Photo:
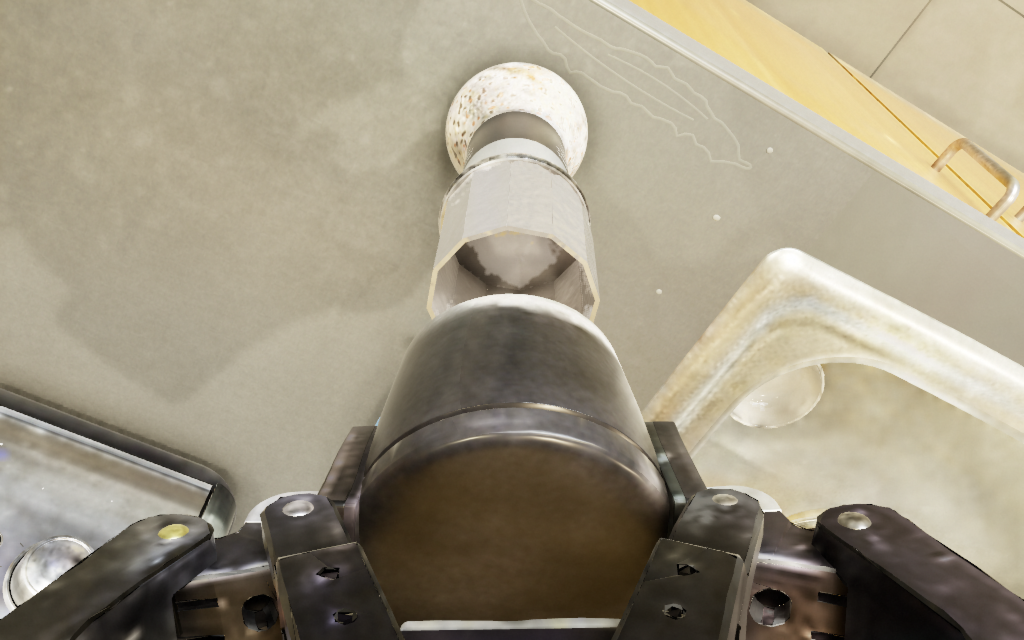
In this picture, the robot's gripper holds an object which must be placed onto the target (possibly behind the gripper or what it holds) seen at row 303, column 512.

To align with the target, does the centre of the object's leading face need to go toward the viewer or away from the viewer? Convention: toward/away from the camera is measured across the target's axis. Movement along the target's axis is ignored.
Away
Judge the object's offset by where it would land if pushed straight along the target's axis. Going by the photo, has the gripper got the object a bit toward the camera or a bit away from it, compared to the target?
A bit toward the camera, 11.0 mm.
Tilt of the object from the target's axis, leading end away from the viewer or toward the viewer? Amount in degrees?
Toward, 1 degree
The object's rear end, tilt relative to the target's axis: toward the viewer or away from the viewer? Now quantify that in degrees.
Away, 1 degree
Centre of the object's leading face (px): [510, 386]
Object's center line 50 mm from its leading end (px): [509, 556]
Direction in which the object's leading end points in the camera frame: [0.00, -0.54, 0.84]
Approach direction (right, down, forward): [0.02, -0.53, 0.85]
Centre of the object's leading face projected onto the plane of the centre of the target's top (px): [514, 270]
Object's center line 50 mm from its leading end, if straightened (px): [503, 553]
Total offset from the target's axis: 11.0 mm
